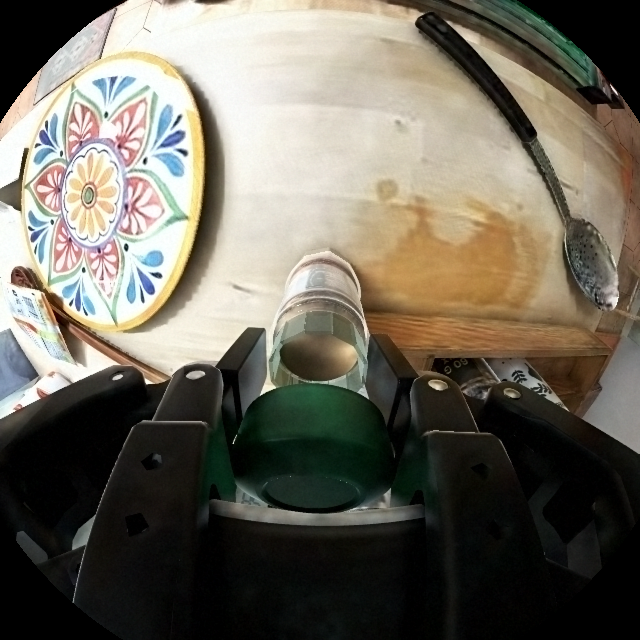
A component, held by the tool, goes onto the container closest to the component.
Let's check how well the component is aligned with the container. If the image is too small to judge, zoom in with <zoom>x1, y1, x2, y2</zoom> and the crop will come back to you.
<zoom>190, 280, 430, 520</zoom>
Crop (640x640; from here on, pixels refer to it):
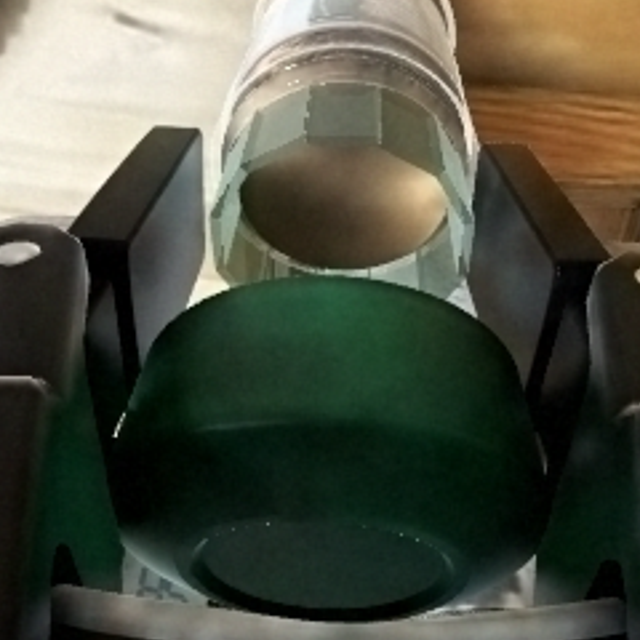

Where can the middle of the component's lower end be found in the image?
(330,412)

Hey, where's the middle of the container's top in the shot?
(341,249)

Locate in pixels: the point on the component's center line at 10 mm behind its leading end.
(326,492)

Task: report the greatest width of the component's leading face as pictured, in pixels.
379

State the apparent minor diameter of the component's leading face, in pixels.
230

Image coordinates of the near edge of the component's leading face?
(336,272)

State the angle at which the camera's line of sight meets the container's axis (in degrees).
39.1

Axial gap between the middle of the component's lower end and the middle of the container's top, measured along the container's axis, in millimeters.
24.3 mm

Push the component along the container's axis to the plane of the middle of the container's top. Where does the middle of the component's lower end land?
(338,264)

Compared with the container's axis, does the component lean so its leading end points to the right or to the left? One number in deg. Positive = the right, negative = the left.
0.1

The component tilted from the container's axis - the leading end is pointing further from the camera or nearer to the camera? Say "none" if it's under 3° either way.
none

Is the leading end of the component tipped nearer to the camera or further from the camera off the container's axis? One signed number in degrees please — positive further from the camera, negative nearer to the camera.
-0.3

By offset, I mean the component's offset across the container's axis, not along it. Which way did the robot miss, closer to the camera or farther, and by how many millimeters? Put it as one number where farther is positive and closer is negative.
+2.6 mm

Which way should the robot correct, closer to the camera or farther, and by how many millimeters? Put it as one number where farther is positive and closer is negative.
-2.6 mm
